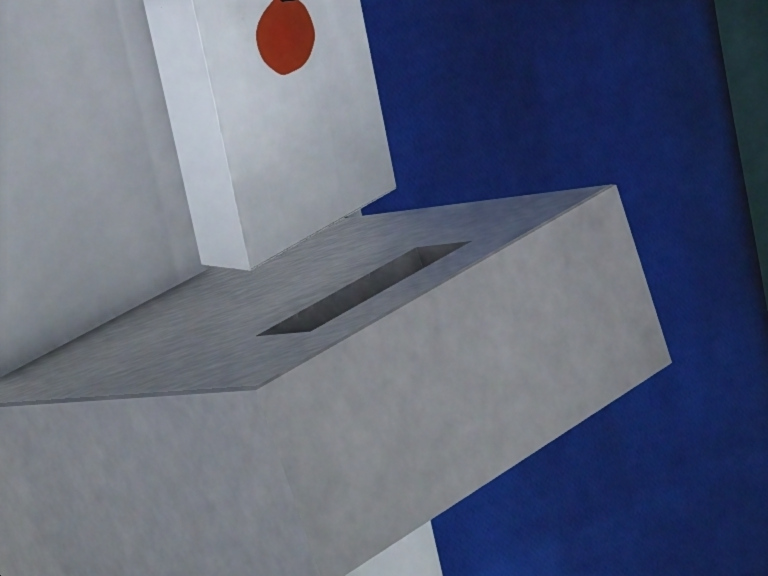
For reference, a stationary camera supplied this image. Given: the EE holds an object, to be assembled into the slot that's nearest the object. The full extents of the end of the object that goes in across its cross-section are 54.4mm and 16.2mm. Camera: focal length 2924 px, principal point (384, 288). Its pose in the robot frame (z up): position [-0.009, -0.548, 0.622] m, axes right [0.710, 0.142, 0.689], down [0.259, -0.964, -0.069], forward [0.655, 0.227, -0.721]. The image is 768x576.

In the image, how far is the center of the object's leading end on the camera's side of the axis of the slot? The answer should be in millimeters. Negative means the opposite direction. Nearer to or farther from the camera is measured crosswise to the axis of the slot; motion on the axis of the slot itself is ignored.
-23.7
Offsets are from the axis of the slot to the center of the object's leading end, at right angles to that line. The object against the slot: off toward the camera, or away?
away
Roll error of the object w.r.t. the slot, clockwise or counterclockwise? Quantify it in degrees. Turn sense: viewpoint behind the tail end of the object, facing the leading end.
2° counterclockwise
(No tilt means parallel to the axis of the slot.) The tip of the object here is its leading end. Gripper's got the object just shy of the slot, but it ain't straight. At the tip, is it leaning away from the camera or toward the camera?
Away
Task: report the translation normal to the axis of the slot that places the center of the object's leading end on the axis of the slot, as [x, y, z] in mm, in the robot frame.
[-6.8, -5.0, 24.2]
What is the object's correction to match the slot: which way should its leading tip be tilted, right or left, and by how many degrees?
Right, 7 degrees
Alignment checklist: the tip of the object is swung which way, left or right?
left
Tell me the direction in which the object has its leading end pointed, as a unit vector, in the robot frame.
[0.59, -0.78, -0.18]
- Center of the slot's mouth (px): (365, 287)
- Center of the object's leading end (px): (300, 226)
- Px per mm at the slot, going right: 4.3
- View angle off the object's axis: 71°
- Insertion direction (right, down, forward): [0.31, 0.93, 0.21]
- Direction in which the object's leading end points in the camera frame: [0.18, 0.92, 0.34]
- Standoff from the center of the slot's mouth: 14.5 mm
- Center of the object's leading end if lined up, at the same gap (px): (346, 230)
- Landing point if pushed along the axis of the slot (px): (319, 281)
